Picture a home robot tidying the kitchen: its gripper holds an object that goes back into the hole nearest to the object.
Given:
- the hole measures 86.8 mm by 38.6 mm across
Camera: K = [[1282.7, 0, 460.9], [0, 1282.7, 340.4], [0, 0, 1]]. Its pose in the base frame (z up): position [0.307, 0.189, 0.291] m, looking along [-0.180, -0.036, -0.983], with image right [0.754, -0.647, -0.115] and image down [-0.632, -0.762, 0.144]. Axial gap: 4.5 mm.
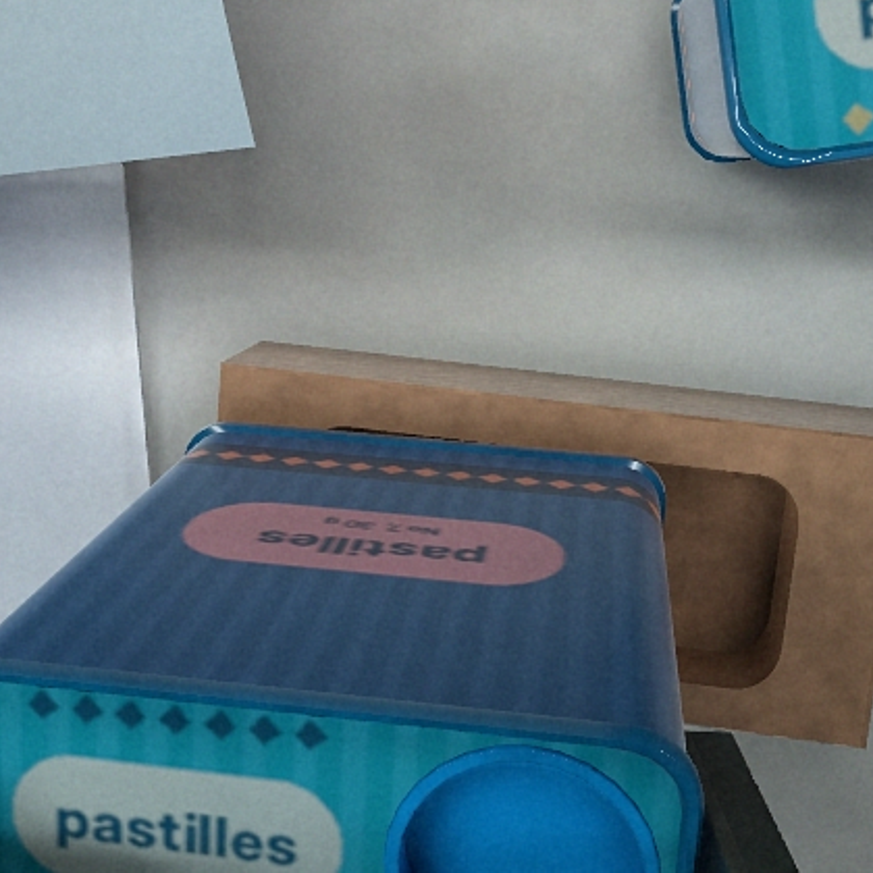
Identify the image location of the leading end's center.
(419, 532)
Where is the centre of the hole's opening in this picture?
(537, 557)
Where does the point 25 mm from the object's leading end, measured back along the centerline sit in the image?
(395, 589)
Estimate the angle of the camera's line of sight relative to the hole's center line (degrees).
18.1
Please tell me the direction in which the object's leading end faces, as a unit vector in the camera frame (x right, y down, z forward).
[0.11, -0.21, 0.97]
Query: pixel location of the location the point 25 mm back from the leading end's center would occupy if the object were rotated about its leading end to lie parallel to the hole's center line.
(395, 579)
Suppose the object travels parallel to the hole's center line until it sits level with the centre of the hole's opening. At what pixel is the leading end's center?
(423, 524)
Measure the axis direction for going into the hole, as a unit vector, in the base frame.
[0.00, 0.00, -1.00]
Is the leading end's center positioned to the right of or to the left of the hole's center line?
left
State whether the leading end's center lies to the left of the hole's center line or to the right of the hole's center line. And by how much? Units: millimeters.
21 mm left
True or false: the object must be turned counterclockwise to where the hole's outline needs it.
False
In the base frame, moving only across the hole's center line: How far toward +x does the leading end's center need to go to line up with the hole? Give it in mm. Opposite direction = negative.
+12
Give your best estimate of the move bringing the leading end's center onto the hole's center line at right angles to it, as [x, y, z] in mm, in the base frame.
[11.9, -17.1, 0.0]
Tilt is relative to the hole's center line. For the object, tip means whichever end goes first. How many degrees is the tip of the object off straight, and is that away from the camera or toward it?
3.6°, toward the camera
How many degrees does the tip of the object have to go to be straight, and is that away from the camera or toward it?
3.6°, away from the camera
